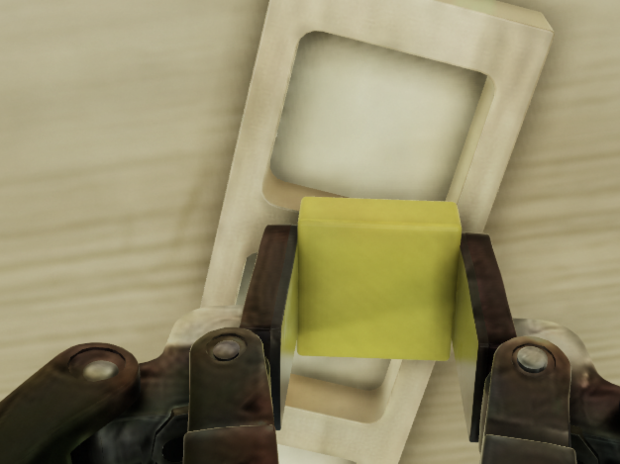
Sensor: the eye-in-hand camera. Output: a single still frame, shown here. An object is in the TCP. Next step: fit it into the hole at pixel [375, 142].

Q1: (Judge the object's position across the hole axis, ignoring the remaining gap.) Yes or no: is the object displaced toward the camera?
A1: No

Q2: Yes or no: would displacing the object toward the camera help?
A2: Yes

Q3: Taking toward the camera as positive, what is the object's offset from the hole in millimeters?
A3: -27 mm

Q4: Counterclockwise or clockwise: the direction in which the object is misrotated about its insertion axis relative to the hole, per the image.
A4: counterclockwise

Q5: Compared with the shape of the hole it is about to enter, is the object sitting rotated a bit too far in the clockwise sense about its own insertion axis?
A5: No
